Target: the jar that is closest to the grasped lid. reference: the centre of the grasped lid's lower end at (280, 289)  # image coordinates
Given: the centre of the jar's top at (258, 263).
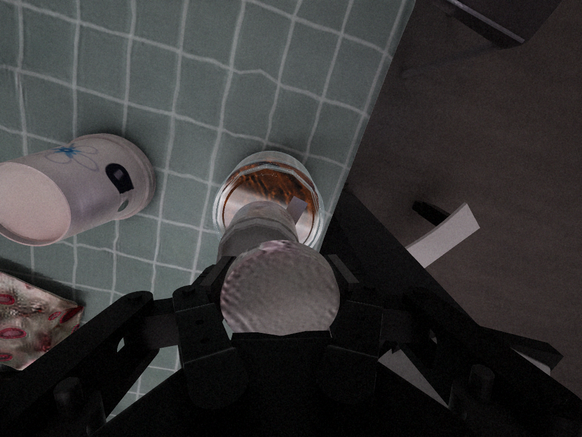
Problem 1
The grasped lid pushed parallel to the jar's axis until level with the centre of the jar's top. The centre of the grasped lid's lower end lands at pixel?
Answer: (280, 263)
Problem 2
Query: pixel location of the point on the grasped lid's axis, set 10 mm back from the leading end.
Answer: (280, 303)
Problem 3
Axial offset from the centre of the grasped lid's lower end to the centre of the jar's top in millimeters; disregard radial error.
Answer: 25.1 mm
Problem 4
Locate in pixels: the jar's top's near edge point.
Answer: (260, 223)
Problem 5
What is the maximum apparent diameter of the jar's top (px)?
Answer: 84 px
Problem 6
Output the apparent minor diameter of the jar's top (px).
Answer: 74 px
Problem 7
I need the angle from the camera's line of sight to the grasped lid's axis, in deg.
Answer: 36 degrees
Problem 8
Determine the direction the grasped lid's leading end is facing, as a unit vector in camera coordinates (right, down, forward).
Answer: [-0.04, -0.37, 0.93]
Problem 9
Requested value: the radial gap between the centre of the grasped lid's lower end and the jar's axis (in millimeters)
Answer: 12.1 mm
